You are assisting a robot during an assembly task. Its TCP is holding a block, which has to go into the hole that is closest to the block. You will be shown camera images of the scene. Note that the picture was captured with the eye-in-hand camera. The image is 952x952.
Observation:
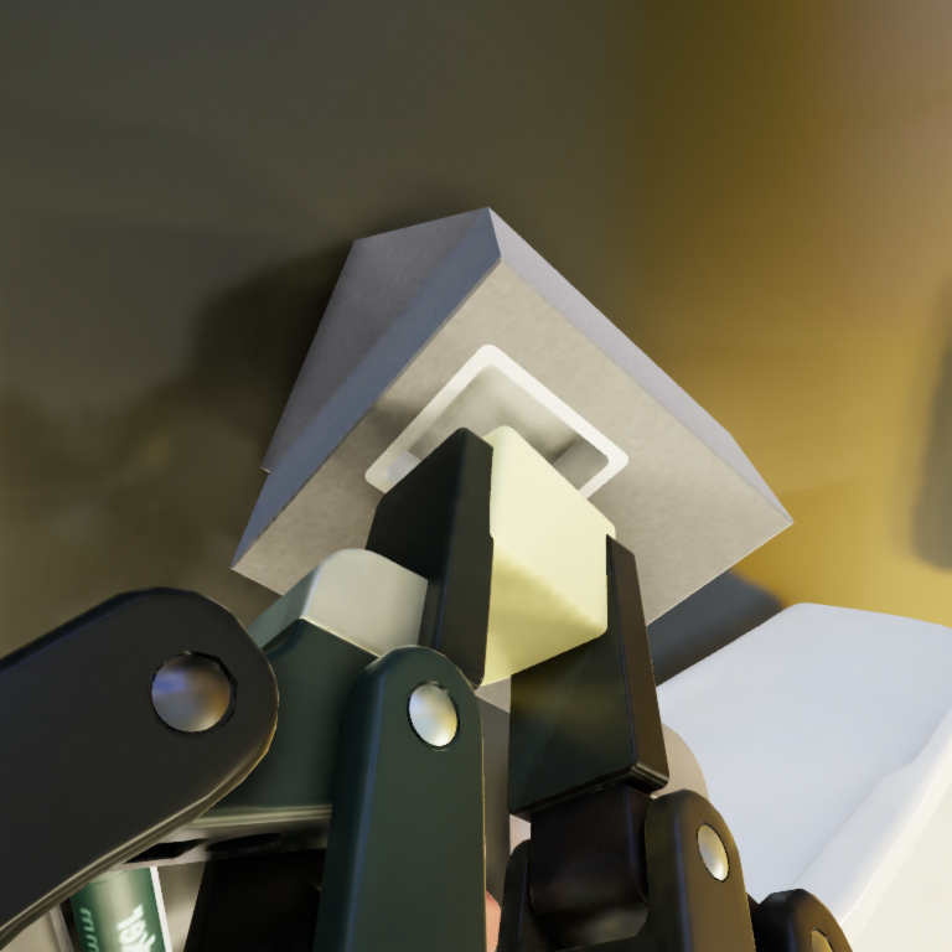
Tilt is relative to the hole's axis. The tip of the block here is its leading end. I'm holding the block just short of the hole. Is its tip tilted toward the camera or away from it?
Toward the camera.
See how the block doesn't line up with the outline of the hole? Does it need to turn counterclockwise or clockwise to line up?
counterclockwise
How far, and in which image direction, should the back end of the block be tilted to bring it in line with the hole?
11° to the right
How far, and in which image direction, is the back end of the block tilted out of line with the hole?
11° to the left
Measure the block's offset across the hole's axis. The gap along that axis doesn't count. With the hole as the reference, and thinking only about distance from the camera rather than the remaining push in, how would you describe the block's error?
Further from the camera than the target
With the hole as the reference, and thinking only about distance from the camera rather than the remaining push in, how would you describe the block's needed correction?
Closer to the camera
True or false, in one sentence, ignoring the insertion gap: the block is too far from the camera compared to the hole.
True, it is too far from the camera.
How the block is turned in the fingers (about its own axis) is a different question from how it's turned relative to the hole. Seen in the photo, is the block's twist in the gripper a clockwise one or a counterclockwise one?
It's a clockwise twist.
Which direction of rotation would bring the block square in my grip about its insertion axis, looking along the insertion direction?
Counterclockwise
